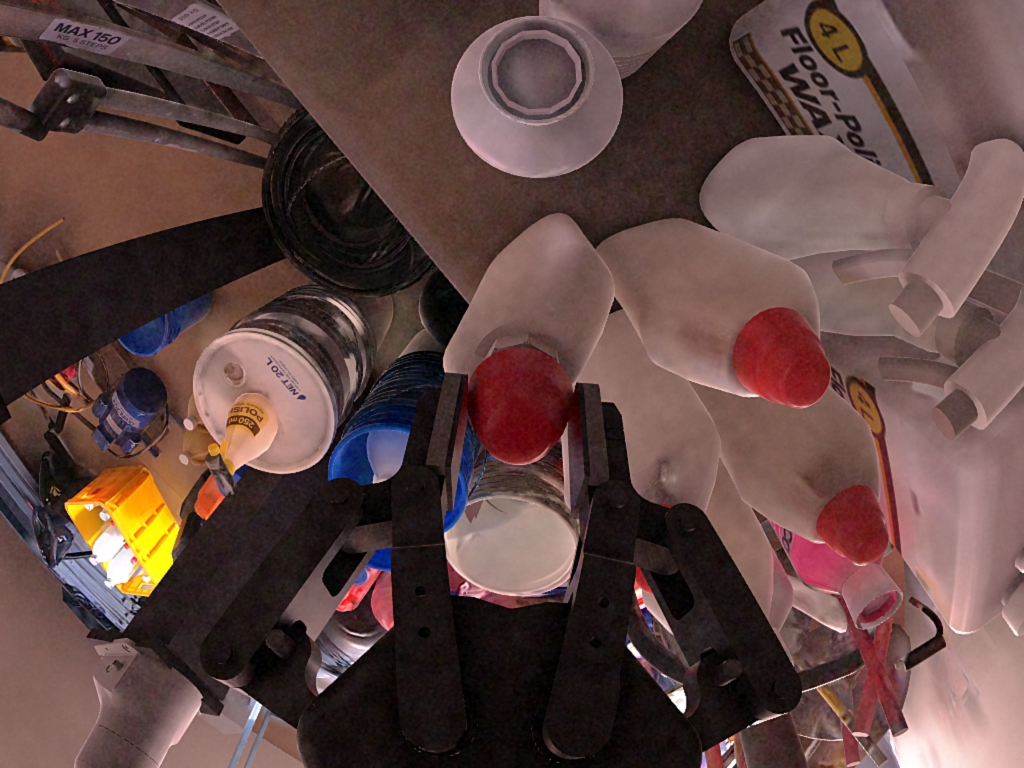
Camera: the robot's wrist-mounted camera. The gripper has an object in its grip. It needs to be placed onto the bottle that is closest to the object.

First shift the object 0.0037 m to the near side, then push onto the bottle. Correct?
No. Swing the object's rear end 6 deg to the far side, pivoting on its leading end. Then make that move, and push it straight on.
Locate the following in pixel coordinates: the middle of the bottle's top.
(520, 382)
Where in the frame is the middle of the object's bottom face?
(519, 399)
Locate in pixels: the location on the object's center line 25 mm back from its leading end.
(518, 429)
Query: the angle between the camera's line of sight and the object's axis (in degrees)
20 deg
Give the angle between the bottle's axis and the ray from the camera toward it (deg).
24 deg
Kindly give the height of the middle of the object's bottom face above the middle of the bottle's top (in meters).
0.0045 m
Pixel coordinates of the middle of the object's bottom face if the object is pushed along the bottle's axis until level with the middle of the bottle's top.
(520, 393)
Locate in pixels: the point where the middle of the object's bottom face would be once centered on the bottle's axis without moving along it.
(519, 388)
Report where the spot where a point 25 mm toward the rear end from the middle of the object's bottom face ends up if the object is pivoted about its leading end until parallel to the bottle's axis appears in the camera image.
(516, 438)
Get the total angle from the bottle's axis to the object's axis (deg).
6 deg
